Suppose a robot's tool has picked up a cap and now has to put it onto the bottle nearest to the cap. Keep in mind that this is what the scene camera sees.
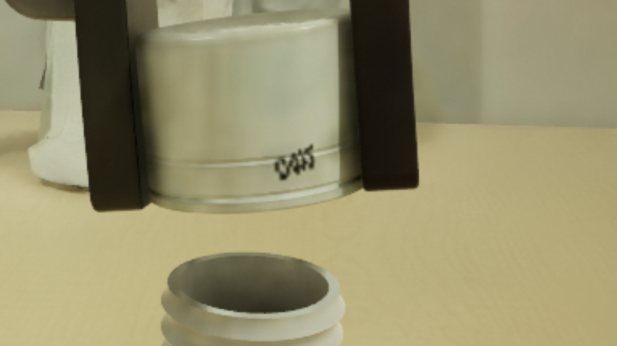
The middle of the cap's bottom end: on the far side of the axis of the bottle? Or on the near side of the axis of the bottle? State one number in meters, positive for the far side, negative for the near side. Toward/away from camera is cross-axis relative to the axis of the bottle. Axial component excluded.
0.0033

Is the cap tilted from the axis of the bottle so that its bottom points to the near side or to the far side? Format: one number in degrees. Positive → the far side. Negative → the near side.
-4

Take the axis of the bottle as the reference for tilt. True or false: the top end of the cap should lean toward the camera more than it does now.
True

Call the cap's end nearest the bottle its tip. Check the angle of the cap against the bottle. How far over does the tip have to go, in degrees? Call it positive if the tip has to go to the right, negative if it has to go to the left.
-7°

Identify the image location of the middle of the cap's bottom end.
[258, 185]

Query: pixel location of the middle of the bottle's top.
[253, 282]

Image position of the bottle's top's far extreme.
[254, 251]

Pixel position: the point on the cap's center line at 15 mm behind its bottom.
[249, 81]

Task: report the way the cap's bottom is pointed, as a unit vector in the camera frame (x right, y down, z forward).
[0.12, 0.95, 0.27]

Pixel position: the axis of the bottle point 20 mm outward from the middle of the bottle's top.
[258, 149]

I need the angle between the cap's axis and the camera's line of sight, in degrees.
77°

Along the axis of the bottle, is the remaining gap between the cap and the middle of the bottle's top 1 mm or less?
No

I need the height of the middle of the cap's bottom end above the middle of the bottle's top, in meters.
0.0137 m

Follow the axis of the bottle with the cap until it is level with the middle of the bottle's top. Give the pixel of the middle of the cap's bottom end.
[254, 274]

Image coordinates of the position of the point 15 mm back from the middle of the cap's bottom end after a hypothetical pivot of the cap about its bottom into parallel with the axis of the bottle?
[262, 82]
